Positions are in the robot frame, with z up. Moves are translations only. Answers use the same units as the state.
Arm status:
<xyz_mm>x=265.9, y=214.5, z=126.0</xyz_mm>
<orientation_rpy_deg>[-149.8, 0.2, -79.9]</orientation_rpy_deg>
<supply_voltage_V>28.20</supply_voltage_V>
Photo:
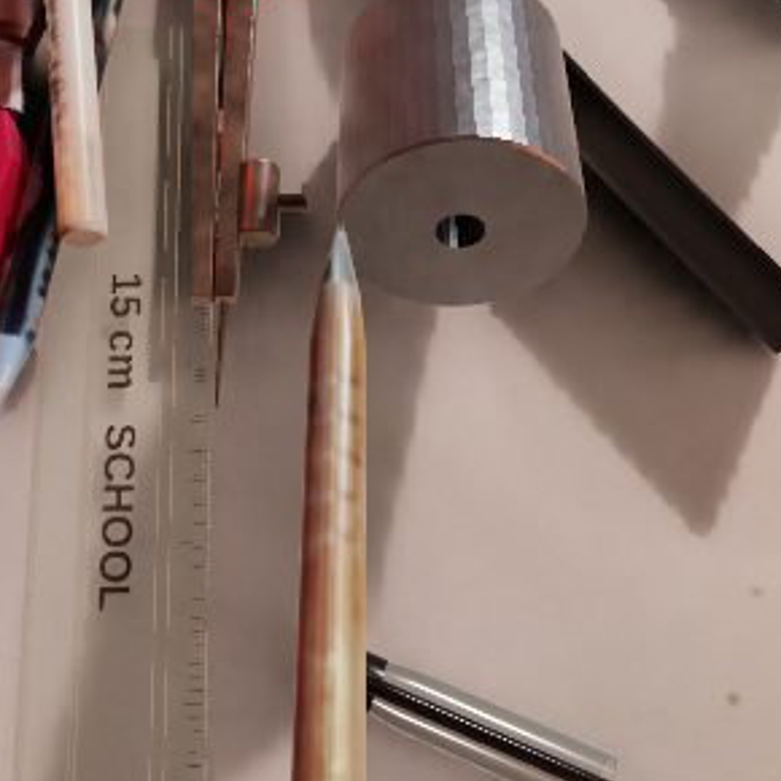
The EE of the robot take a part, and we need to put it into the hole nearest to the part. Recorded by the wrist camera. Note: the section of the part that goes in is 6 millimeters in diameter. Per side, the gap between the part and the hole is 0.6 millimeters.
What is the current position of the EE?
x=265.9, y=214.5, z=126.0
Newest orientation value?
[-149.8, 0.2, -79.9]
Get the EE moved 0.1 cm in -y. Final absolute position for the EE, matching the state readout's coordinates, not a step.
x=265.9, y=213.5, z=126.0
